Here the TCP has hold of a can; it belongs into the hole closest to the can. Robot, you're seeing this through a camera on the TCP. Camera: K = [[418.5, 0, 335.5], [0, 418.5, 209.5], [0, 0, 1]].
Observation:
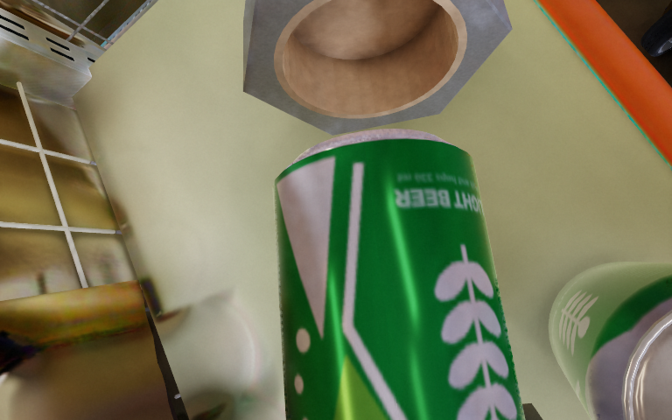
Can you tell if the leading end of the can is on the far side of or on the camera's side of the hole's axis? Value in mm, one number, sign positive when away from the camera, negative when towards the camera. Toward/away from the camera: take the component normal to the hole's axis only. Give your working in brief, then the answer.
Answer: Leading end at x=369, y=163, hole at x=369, y=63
Gap along the axis ≈ 44.2 mm
Pushed straight in, it lands at x=355, y=55
Its miss has a component of 10.0 px towards the camera
Scale that way ≈ 1.89 px/mm
Offset = 10.0 / 1.89 = 5.3 mm
So: -5.3
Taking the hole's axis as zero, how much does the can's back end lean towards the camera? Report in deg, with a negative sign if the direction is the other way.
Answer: -6
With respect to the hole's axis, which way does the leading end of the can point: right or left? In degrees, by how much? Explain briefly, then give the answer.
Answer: Leading end at x=369, y=163
50 mm back along its center line: x=389, y=322
If it were straight, that would be at x=389, y=321
The difference has a component of 0.1 px left
At about 3.52 px/mm, that's 0.1 / 3.52 = 0.0 mm
Its back end leans asin(0.0 / 50) = 0° that way
So: 0°
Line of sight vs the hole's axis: 49°
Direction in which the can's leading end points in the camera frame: [-0.10, -0.96, 0.27]
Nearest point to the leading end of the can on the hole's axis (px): x=384, y=168
